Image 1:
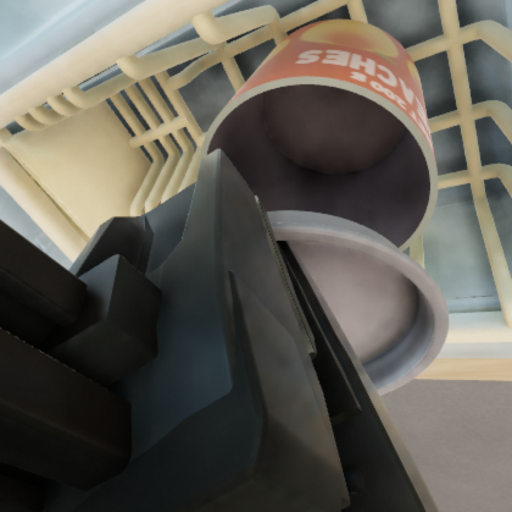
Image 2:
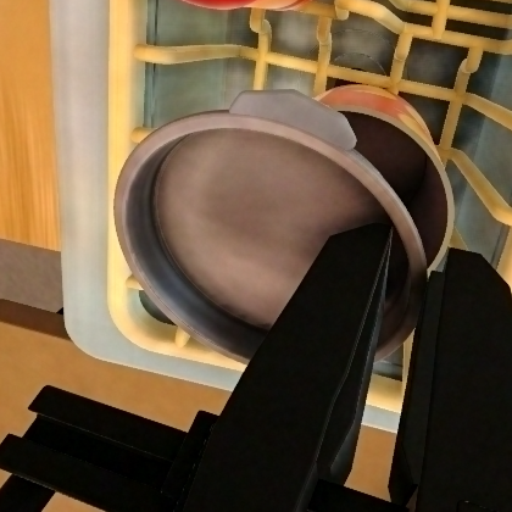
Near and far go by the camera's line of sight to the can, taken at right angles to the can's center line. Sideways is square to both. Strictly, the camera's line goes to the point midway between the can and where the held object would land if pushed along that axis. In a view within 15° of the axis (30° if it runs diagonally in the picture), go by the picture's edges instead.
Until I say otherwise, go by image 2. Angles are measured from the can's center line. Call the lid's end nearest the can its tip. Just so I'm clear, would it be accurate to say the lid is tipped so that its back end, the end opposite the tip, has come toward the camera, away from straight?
No
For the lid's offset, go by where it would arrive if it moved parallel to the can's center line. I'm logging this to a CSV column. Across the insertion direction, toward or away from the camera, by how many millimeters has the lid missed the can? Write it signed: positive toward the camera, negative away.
1.8
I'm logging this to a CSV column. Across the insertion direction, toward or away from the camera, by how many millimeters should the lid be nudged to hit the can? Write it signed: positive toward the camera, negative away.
-1.8
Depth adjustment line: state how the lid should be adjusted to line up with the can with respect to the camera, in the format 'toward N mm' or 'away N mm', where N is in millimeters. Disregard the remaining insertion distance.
away 1.8 mm
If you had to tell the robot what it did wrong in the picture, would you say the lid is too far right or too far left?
I'd say it's too far left.
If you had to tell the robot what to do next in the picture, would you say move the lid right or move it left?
I'd say move it right.
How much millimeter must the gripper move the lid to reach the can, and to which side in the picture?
11.9 mm to the right
